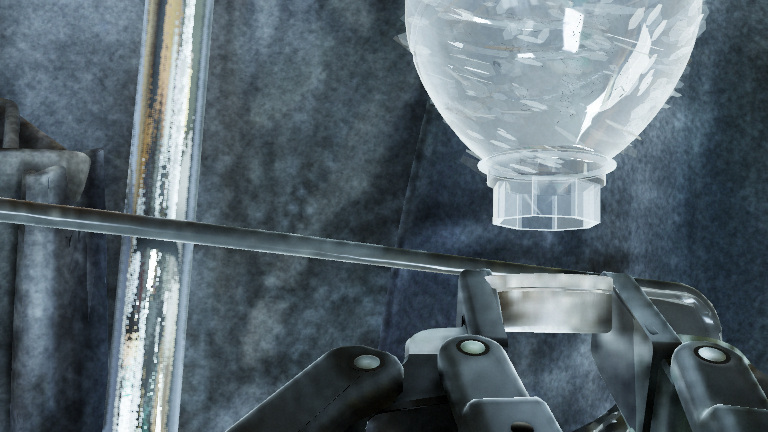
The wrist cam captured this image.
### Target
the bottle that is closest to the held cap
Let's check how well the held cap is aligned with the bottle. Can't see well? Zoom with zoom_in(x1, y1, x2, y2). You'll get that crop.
zoom_in(430, 140, 660, 370)
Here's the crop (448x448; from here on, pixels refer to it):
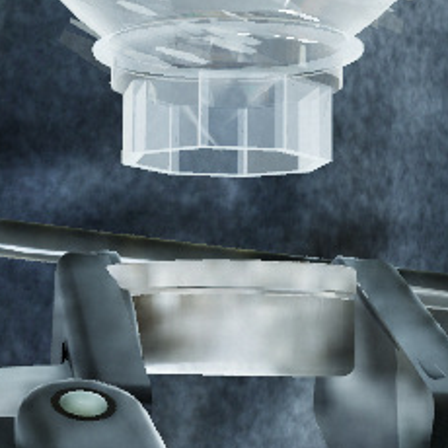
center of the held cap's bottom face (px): (226, 269)
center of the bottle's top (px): (223, 162)
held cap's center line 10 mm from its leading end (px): (227, 357)
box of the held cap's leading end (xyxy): [102, 259, 355, 276]
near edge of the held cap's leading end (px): (227, 259)
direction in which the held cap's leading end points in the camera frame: [0.02, -0.99, 0.15]
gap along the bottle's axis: 11.4 mm
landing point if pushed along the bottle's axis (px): (227, 171)
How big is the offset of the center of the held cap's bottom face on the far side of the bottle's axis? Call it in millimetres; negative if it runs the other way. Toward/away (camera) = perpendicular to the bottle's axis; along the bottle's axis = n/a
6.8
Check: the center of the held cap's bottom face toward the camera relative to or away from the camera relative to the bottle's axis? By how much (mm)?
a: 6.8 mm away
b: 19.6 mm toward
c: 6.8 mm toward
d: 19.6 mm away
a
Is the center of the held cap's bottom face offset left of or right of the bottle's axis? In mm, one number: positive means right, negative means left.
0.4
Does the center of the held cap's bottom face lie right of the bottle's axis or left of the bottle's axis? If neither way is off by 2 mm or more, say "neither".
neither
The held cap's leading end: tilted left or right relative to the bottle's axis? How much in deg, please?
1.3 deg left
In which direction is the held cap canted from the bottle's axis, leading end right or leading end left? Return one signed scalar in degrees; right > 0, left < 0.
-1.3
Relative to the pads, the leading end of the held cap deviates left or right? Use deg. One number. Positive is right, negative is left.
-0.7
